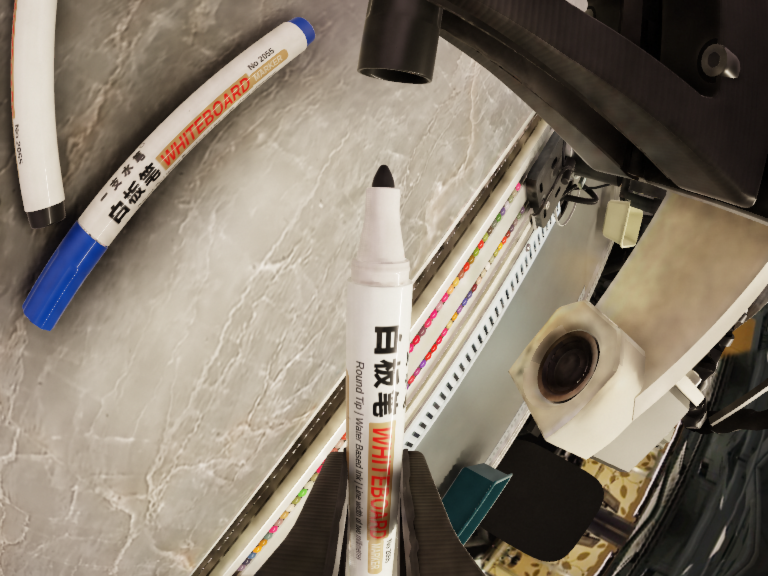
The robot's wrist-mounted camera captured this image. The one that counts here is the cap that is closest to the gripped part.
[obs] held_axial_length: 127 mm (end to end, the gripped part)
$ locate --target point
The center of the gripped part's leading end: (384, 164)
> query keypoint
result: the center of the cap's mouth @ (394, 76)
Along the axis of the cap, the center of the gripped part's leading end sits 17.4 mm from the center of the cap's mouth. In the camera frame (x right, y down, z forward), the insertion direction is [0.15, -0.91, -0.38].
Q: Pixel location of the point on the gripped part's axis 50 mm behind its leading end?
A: (376, 393)

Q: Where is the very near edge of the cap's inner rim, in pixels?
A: (395, 70)

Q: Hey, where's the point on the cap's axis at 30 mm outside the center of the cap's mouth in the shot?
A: (371, 228)

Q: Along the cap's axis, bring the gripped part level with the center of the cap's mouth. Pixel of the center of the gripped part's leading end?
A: (397, 80)

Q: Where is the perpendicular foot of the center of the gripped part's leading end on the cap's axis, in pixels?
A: (380, 165)

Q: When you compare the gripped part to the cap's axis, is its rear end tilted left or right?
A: right

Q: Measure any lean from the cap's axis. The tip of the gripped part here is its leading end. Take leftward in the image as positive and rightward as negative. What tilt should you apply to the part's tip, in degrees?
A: -6.3°

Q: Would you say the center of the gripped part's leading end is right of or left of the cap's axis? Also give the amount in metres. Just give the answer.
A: right, 0.001 m

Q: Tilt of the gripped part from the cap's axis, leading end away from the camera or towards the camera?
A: away

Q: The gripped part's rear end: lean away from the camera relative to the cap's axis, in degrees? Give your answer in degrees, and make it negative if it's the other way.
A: -10.0

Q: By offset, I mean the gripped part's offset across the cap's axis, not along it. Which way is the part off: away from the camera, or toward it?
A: away

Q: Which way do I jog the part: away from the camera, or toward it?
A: toward
